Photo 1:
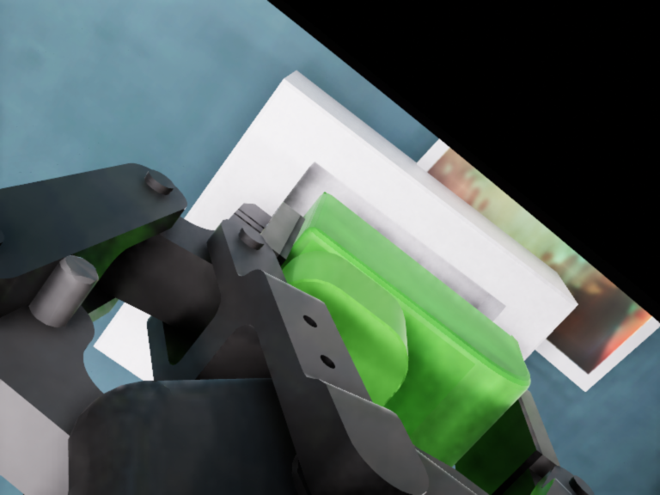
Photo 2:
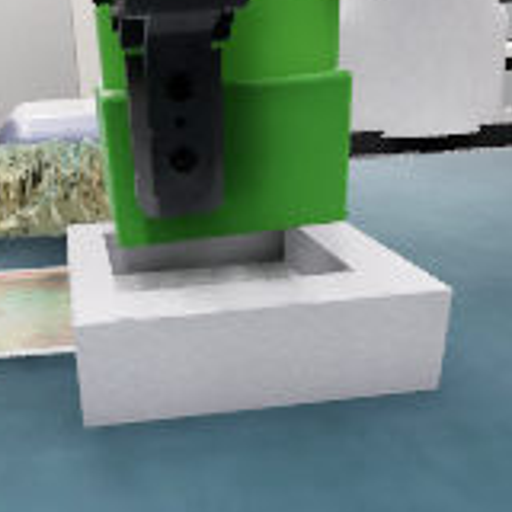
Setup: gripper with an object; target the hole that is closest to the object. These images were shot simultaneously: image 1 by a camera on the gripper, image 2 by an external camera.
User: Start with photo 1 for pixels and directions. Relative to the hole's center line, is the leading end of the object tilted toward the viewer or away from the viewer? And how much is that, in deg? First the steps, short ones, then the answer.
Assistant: If it were straight, the object would be seen about 27° from end-on
It's seen about 24° from end-on
Its back end leans 27 - 24 = 3° toward the viewer, so its leading end points away from the viewer
Answer: away, 3°

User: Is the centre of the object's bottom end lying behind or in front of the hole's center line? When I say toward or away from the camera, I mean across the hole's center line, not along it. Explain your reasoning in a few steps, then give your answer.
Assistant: Photo 1: leading end at (346, 353), hole at (338, 323)
Photo 2: leading end at (212, 206), hole at (213, 249)
Let g be the gap along the axis, d the offset away from photo 1's camera, and s the offset to the right in photo 1
s ≈ 3.2 mm
In photo 1 it looks 7.6 mm out along the axis: 0.41 g + 0.91 d - 0.02 s = 7.6
In photo 2 it looks 13.1 mm out along the axis: 0.96 g + 0.18 d + 0.2 s = 13.1
Solving: g = 12.5 mm, d = 2.8 mm
Answer: behind

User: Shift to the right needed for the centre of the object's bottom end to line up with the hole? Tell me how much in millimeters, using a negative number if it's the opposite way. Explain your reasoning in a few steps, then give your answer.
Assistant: Leading end at (346, 353), hole at (338, 323)
Gap along the axis ≈ 12.4 mm
Pushed straight in, it lands at (348, 334)
Its miss has a component of 11.5 px to the right
Scale that way ≈ 3.57 px/mm
Offset = 11.5 / 3.57 = 3.2 mm
Answer: -3.2

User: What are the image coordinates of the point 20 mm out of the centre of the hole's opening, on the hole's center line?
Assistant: (333, 355)

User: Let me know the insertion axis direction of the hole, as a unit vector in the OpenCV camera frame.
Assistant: [0.07, -0.31, 0.95]

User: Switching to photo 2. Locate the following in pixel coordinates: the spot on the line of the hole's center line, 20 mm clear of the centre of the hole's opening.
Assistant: (212, 184)

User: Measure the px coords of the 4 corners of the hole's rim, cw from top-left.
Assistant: (101, 232), (285, 217), (356, 271), (116, 293)

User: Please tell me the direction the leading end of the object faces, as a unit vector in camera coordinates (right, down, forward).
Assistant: [0.08, 0.87, 0.48]

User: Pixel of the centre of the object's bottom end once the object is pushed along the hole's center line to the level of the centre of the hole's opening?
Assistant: (213, 246)

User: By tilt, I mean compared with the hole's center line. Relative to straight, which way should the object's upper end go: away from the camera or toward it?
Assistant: Its upper end should go away from the camera.

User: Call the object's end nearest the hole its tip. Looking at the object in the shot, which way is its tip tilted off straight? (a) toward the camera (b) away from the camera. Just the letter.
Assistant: b
